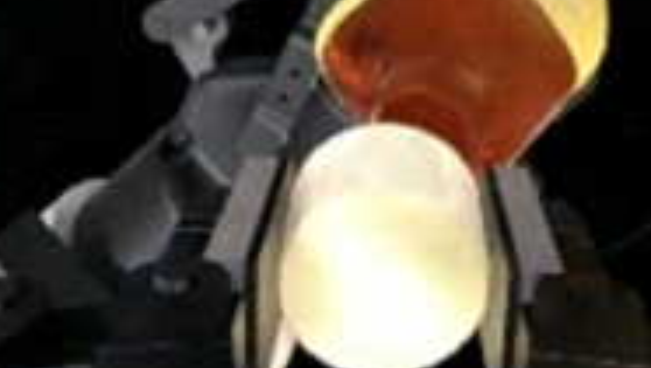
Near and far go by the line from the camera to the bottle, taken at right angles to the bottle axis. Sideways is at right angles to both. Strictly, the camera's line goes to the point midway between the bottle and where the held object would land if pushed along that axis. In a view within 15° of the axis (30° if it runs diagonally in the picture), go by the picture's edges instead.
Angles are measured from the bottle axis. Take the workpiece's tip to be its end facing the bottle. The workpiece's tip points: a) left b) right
a
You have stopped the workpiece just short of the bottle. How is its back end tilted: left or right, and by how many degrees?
Right, 9°
